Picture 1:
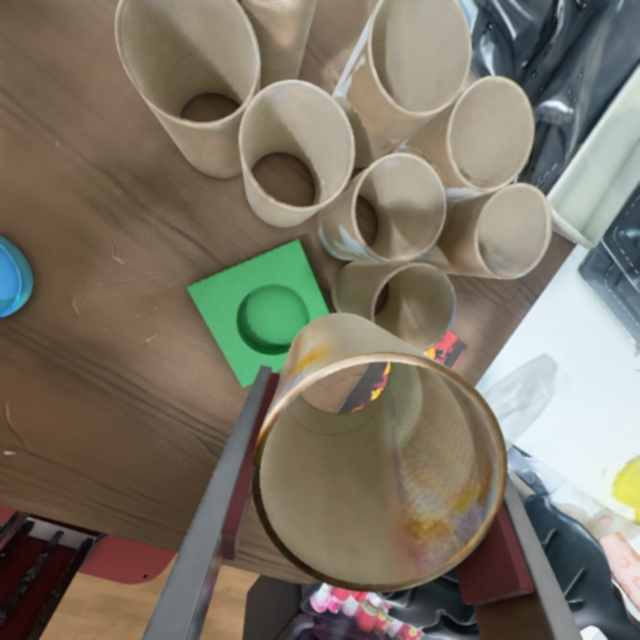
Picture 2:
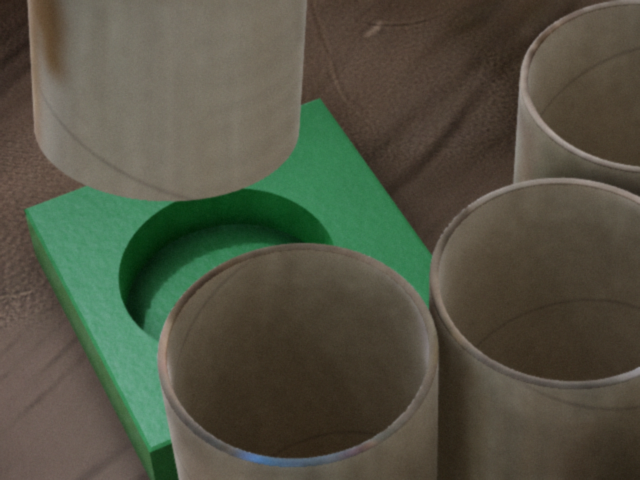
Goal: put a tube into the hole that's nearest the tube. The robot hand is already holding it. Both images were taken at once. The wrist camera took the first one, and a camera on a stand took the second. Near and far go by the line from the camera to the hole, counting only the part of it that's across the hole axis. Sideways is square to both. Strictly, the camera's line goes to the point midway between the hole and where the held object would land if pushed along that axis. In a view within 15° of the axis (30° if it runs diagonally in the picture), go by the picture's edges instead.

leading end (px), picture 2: (167, 122)
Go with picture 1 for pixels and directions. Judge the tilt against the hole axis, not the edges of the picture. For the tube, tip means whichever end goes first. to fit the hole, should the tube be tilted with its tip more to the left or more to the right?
left
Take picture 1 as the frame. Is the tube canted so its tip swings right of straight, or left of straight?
Right
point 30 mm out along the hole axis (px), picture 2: (219, 198)
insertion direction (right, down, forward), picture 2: [0.04, 0.65, 0.76]
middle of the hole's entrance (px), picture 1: (274, 320)
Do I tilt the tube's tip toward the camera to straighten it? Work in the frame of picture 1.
Yes.
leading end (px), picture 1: (340, 365)
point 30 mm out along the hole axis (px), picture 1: (276, 329)
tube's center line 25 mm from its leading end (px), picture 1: (345, 380)
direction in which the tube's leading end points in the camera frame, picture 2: [-0.06, 0.79, 0.61]
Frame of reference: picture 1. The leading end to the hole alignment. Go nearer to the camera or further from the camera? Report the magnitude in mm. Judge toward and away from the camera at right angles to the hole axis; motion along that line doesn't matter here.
20.7 mm nearer
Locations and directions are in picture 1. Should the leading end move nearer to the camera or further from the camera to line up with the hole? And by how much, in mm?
20.7 mm nearer
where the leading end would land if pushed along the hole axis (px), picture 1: (310, 327)
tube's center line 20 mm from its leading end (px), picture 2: (167, 48)
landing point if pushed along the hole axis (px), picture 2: (203, 359)
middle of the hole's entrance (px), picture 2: (228, 269)
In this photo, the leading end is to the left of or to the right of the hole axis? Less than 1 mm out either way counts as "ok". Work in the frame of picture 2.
left
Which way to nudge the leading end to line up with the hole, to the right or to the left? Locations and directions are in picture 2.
right
